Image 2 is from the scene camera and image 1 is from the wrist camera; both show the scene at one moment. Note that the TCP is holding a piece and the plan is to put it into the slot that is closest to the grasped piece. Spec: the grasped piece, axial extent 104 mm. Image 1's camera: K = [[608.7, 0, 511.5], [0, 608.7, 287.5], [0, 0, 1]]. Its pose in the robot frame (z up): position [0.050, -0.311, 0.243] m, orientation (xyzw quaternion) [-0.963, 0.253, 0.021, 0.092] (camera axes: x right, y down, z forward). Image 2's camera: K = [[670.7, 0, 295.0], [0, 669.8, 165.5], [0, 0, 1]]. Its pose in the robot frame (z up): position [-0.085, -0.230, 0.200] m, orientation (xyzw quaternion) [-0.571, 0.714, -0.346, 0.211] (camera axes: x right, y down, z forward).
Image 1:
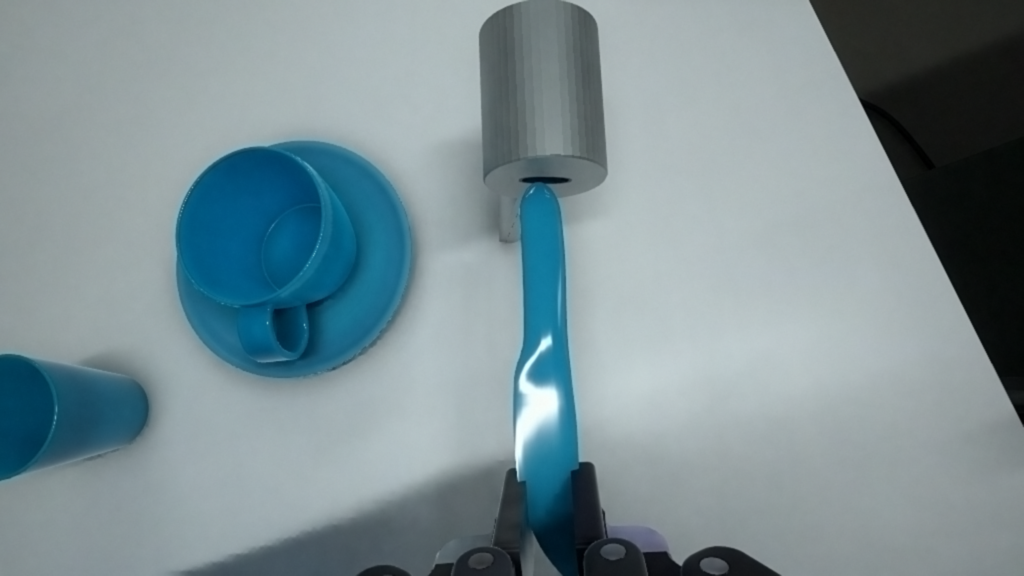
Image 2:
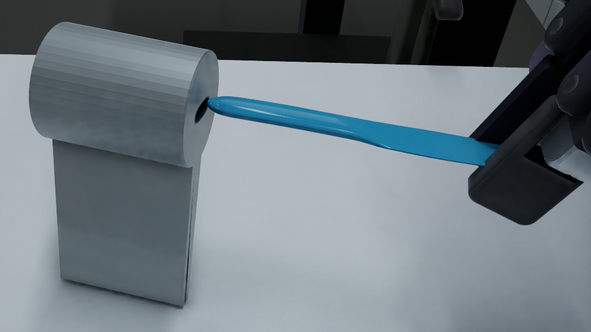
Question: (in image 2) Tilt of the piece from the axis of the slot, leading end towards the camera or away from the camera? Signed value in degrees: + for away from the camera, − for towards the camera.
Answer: 1
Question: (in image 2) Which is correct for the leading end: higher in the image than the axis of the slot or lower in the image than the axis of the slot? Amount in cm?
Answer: higher, 0.26 cm
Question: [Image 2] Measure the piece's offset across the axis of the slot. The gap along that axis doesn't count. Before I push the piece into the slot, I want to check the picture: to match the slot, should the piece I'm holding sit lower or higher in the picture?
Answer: lower
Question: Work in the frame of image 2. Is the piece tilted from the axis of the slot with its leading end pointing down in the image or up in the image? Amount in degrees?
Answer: down, 1°
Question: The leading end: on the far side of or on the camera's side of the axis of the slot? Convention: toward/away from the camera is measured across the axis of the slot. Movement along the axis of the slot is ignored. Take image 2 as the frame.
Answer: camera's side
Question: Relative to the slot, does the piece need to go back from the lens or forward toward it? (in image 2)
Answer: Back from the lens, 4.5 mm.
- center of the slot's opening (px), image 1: (545, 180)
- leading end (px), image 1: (538, 183)
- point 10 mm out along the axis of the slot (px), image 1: (547, 213)
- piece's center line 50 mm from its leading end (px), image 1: (547, 360)
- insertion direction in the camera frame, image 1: [-0.04, -0.98, 0.17]
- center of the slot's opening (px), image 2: (202, 109)
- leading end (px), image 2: (208, 102)
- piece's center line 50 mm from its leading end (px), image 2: (376, 132)
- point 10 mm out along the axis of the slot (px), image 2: (234, 116)
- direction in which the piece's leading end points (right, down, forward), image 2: [-0.98, -0.18, 0.11]
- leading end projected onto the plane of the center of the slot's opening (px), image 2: (200, 100)
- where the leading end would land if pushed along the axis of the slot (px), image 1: (538, 175)
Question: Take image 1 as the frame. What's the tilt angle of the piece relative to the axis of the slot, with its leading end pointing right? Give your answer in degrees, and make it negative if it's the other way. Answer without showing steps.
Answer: 0
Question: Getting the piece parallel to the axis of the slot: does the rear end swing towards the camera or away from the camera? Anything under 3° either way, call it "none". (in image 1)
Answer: none
